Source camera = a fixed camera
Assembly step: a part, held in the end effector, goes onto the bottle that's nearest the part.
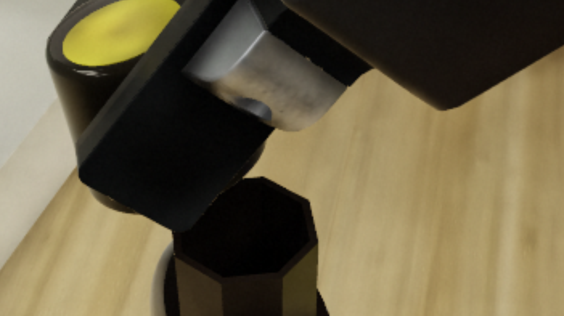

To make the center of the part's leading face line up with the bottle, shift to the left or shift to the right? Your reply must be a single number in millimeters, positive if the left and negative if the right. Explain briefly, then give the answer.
Leading end at (176, 154), bottle at (243, 228)
Gap along the axis ≈ 12.2 mm
Pushed straight on, it lands at (180, 204)
Its miss has a component of 61.1 px to the left
Scale that way ≈ 5.72 px/mm
Offset = 61.1 / 5.72 = 10.7 mm
=> -10.7
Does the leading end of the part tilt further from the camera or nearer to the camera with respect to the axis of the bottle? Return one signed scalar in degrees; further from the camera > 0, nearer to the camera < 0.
-8
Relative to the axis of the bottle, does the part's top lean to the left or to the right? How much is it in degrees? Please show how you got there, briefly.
Leading end at (176, 154)
20 mm back along its center line: (140, 55)
If it were straight, that would be at (167, 60)
The difference has a component of 27.8 px to the left
At about 6.34 px/mm, that's 27.8 / 6.34 = 4.4 mm
Its top leans asin(4.4 / 20) = 13° that way, so its leading end points to the right
=> 13° left
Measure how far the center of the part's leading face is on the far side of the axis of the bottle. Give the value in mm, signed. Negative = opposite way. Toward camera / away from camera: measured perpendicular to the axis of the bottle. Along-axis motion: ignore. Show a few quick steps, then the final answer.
Leading end at (176, 154), bottle at (243, 228)
Gap along the axis ≈ 12.2 mm
Pushed straight on, it lands at (180, 204)
Its miss has a component of 27.1 px further from the camera
Scale that way ≈ 4.09 px/mm
Offset = 27.1 / 4.09 = 6.6 mm
=> 6.6
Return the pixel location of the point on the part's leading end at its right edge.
(268, 130)
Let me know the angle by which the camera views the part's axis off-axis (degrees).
57
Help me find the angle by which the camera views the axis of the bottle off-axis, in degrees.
44
